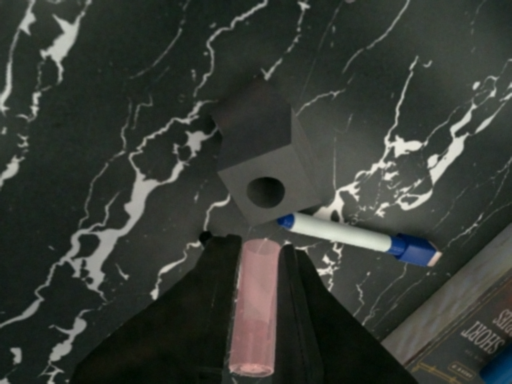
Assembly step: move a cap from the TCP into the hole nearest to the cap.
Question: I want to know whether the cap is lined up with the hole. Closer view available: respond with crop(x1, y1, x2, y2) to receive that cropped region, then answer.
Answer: crop(110, 80, 370, 340)
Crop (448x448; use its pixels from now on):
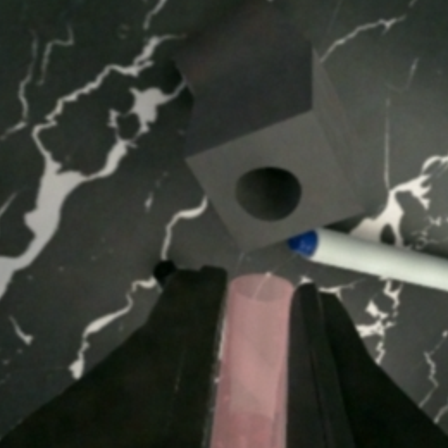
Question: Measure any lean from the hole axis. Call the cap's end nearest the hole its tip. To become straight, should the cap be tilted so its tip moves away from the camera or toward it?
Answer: It should be tilted so its tip moves away from the camera.
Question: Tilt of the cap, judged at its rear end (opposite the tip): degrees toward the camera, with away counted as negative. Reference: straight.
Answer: -22°
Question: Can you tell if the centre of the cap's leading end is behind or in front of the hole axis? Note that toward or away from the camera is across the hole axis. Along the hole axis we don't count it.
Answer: behind
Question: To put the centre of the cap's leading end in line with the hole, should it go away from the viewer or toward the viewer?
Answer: toward
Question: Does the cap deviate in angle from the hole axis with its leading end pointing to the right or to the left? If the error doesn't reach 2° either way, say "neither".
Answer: neither
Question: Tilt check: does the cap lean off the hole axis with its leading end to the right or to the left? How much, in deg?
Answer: 1° right
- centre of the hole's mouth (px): (268, 193)
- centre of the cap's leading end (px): (262, 288)
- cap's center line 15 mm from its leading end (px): (255, 365)
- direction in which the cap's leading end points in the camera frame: [0.08, -0.84, 0.54]
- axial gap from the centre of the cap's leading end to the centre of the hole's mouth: 26 mm
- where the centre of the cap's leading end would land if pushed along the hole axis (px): (267, 204)
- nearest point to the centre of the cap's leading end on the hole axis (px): (263, 277)
